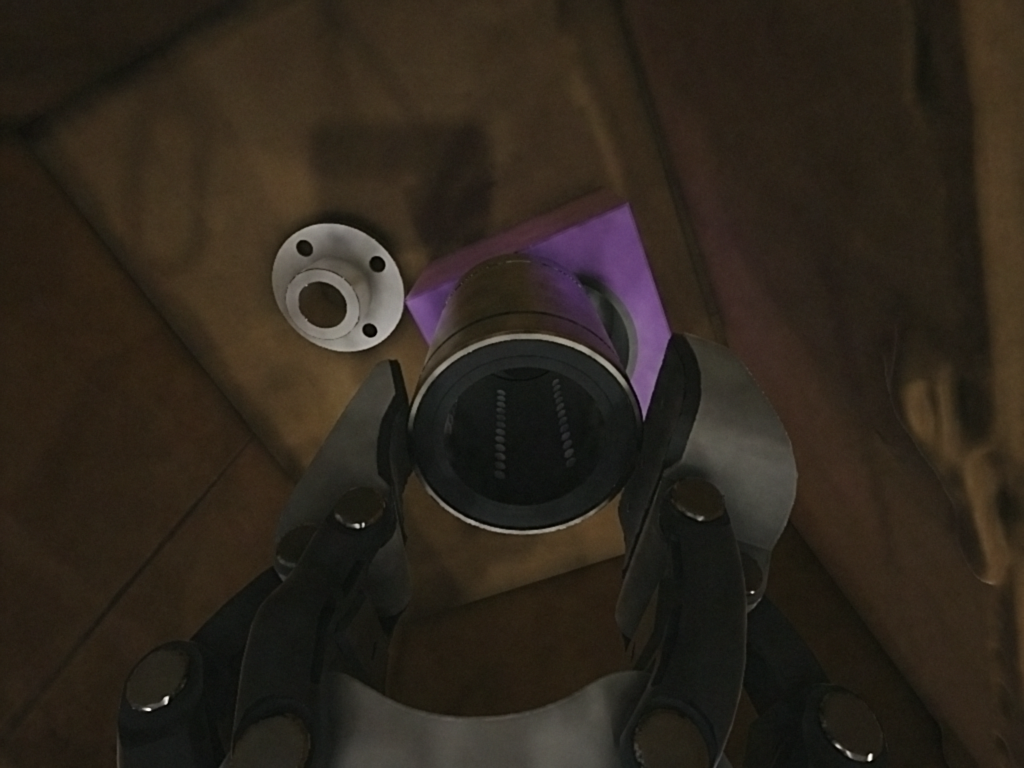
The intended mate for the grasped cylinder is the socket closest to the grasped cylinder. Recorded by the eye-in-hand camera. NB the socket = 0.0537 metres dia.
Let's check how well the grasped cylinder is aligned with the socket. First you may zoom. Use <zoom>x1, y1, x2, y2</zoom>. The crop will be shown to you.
<zoom>330, 140, 750, 560</zoom>
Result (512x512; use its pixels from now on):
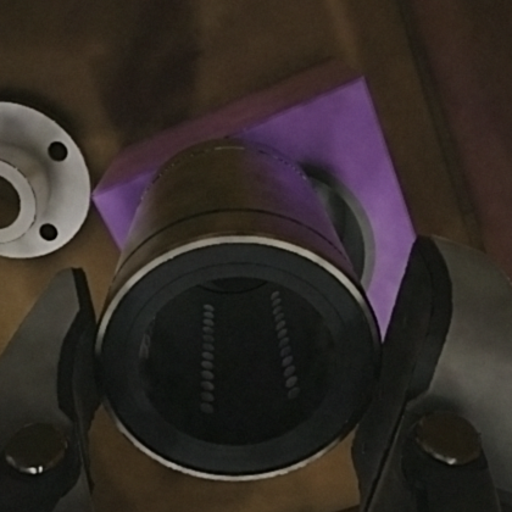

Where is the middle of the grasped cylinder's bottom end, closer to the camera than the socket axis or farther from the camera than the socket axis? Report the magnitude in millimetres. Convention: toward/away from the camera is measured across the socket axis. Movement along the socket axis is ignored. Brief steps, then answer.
Leading end at (229, 231), socket at (269, 262)
Gap along the axis ≈ 2.2 mm
Pushed straight in, it lands at (229, 228)
Its miss has a component of 37.7 px closer to the camera
Scale that way ≈ 3.34 px/mm
Offset = 37.7 / 3.34 = 11.3 mm
Final answer: Closer, 11.3 mm

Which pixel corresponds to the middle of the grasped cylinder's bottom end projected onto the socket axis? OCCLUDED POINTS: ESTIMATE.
(269, 265)
